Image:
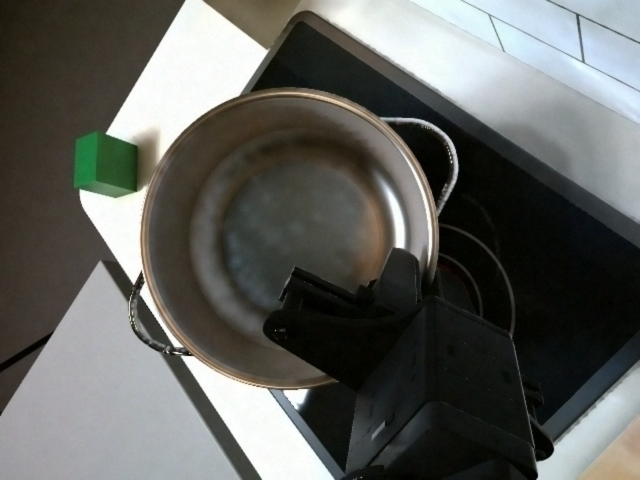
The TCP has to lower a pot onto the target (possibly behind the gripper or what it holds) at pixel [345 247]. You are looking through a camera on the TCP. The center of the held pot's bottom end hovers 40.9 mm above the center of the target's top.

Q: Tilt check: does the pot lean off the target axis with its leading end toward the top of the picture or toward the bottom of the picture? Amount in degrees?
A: Up, 1°

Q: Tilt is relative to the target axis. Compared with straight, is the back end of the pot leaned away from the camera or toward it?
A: Toward the camera

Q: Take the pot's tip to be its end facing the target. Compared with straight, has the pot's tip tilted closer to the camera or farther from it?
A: Farther from the camera.

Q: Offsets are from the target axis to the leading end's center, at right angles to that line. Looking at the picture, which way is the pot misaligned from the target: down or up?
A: Down

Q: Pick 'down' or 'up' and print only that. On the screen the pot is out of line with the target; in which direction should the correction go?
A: up

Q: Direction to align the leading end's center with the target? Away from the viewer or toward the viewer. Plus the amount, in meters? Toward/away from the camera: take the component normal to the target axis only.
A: Toward, 0.0031 m
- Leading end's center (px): (300, 239)
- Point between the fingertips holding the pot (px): (413, 276)
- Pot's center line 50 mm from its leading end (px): (285, 238)
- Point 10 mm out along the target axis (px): (336, 244)
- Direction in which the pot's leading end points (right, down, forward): [0.08, 0.01, 1.00]
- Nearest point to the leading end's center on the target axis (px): (306, 236)
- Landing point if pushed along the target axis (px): (339, 250)
